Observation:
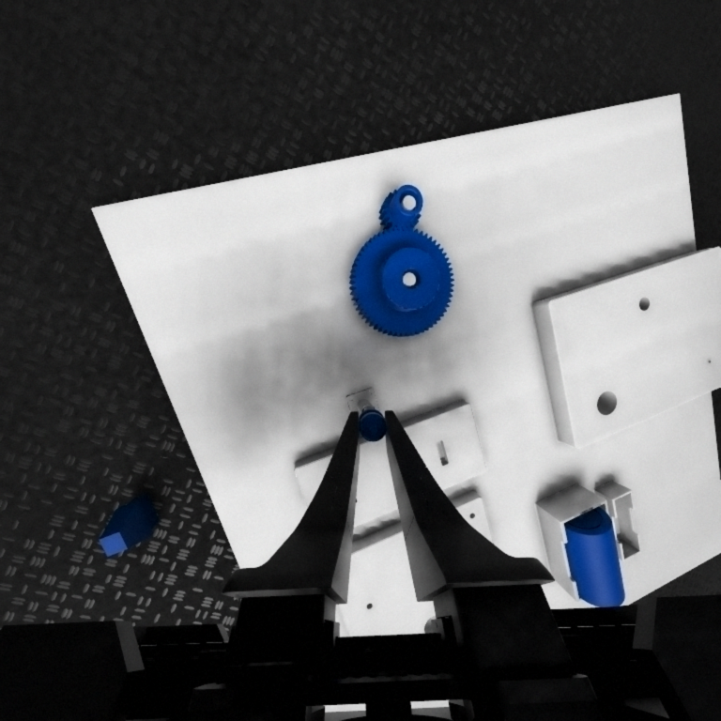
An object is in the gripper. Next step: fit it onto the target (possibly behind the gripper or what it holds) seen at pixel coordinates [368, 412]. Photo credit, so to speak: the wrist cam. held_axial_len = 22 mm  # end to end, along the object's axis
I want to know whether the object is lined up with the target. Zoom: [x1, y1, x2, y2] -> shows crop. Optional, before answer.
[310, 380, 410, 480]
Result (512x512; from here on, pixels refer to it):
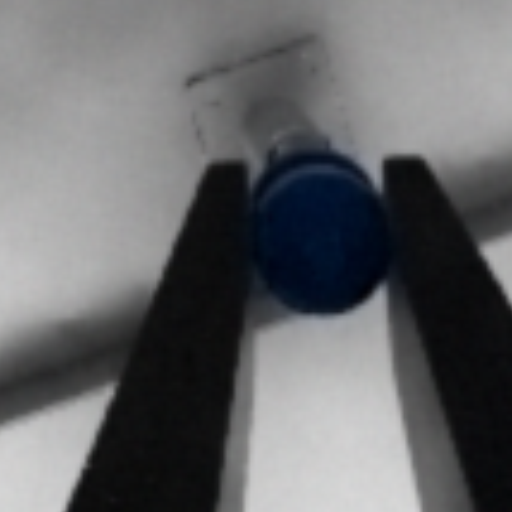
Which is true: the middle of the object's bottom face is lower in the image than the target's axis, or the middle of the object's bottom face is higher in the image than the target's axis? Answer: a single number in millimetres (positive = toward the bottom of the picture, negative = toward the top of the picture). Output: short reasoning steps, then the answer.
Leading end at (313, 216), target at (300, 164)
Gap along the axis ≈ 4.1 mm
Pushed straight on, it lands at (305, 204)
Its miss has a component of 40.6 px toward the bottom of the picture
Scale that way ≈ 8.94 px/mm
Offset = 40.6 / 8.94 = 4.5 mm
Answer: 4.5
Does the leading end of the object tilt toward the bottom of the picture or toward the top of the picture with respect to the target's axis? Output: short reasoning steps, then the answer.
Leading end at (313, 216)
20 mm back along its center line: (327, 256)
If it were straight, that would be at (361, 286)
The difference has a component of 30.5 px toward the top of the picture
At about 10.63 px/mm, that's 30.5 / 10.63 = 2.9 mm
Its back end leans asin(2.9 / 20) = 8° that way, so its leading end points toward the bottom of the picture
Answer: down
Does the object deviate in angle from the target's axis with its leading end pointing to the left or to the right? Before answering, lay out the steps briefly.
Leading end at (313, 216)
20 mm back along its center line: (327, 256)
If it were straight, that would be at (361, 286)
The difference has a component of 33.5 px to the left
At about 10.55 px/mm, that's 33.5 / 10.55 = 3.2 mm
Its back end leans asin(3.2 / 20) = 9° that way, so its leading end points to the right
Answer: right
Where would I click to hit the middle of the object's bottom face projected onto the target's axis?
(308, 174)
